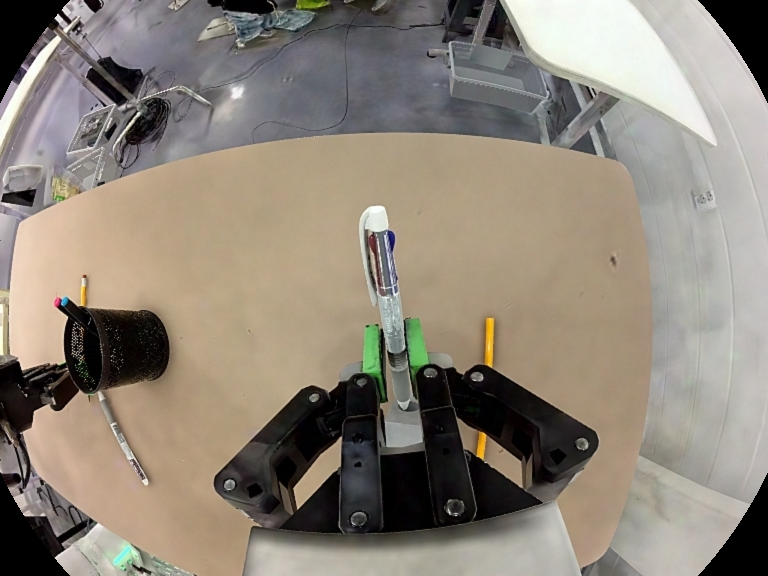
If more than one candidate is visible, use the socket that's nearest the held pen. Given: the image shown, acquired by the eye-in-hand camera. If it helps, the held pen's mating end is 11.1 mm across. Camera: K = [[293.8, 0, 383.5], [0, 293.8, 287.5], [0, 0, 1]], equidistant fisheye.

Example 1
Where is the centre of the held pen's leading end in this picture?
[404, 407]

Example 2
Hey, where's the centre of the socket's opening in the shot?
[408, 406]

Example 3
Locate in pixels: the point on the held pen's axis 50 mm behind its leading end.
[398, 364]

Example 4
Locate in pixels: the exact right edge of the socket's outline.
[419, 406]

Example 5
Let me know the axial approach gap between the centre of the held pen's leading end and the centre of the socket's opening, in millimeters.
2 mm

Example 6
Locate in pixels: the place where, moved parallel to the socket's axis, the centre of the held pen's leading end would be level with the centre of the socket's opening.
[404, 410]

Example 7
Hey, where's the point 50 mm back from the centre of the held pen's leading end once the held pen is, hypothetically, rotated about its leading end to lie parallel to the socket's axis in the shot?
[407, 340]

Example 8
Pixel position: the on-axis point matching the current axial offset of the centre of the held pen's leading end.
[408, 403]

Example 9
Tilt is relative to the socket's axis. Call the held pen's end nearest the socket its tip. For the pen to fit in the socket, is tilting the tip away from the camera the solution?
No

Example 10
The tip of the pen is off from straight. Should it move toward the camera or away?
toward

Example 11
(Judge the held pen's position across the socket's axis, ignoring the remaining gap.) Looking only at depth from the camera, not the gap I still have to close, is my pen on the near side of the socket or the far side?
It's on the near side.

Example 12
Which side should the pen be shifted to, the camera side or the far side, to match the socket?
The far side, 7 mm.

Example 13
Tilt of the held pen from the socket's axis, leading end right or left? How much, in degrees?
right, 5°
